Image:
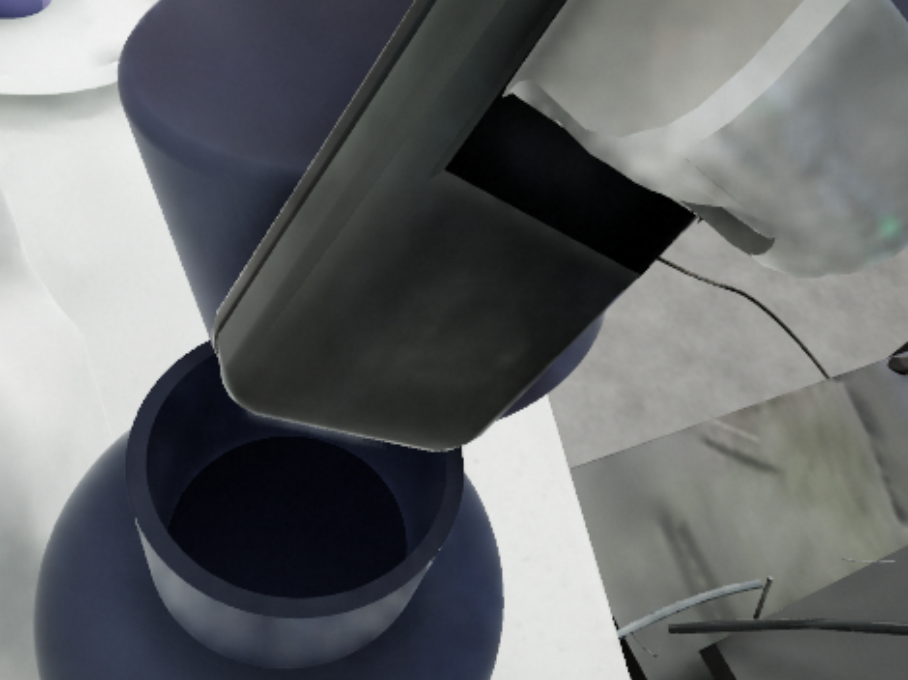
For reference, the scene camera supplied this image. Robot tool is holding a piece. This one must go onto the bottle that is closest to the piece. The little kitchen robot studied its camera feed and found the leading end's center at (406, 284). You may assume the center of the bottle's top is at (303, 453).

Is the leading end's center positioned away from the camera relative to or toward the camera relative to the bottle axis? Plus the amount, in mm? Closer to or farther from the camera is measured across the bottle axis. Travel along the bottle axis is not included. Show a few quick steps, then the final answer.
Leading end at (406, 284), bottle at (303, 453)
Gap along the axis ≈ 13.3 mm
Pushed straight on, it lands at (386, 355)
Its miss has a component of 112.4 px away from the camera
Scale that way ≈ 7.29 px/mm
Offset = 112.4 / 7.29 = 15.4 mm
=> away, 15.4 mm
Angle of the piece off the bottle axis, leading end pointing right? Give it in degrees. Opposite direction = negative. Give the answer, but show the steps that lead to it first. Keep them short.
Leading end at (406, 284)
20 mm back along its center line: (393, 112)
If it were straight, that would be at (448, 132)
The difference has a component of 58.2 px left
At about 11.69 px/mm, that's 58.2 / 11.69 = 5.0 mm
Its top leans asin(5.0 / 20) = 14° that way, so its leading end points right
=> 14
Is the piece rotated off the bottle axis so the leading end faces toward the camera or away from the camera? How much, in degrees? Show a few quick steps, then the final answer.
If it were straight, the piece would be seen about 42° from end-on
It's seen about 48° from end-on
Its top leans 48 - 42 = 6° away from the camera, so its leading end points toward the camera
=> toward, 6 deg
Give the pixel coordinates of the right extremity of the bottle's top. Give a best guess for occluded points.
(465, 486)
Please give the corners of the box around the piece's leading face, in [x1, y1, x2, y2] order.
[207, 169, 606, 444]
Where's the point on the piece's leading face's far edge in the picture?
(430, 169)
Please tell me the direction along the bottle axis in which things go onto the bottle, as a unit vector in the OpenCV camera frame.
[-0.21, 0.52, 0.83]
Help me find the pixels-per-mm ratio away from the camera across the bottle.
8.1
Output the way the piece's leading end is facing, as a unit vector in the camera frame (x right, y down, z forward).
[0.03, 0.62, 0.78]
